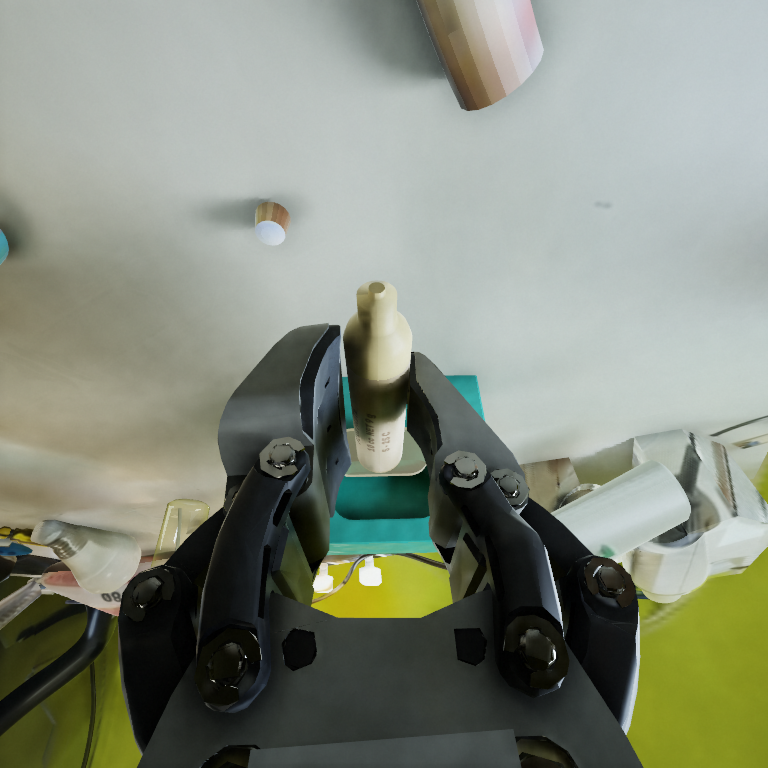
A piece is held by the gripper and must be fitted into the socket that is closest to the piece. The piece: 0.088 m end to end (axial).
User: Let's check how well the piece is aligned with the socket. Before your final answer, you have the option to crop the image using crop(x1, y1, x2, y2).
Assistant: crop(210, 250, 600, 640)
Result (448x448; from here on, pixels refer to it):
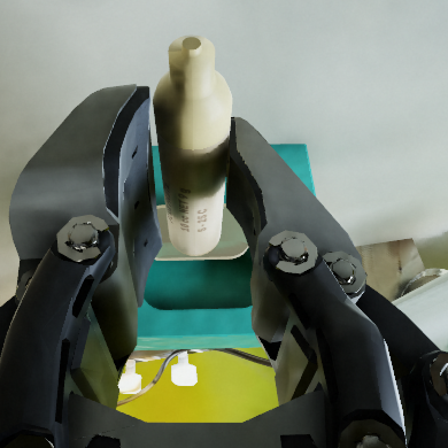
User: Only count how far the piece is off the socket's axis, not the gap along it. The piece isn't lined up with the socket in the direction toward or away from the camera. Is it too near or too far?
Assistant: Too far
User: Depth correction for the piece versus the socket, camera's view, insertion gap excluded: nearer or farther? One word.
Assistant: nearer
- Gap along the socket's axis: 1 mm
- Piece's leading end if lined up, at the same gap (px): (202, 273)
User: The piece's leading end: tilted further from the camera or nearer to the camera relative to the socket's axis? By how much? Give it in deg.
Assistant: 0 degrees
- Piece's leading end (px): (194, 232)
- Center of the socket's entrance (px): (202, 274)
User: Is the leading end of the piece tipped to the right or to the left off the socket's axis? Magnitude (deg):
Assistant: 0 degrees
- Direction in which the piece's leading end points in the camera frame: [0.00, 0.57, 0.82]
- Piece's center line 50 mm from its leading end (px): (193, 152)
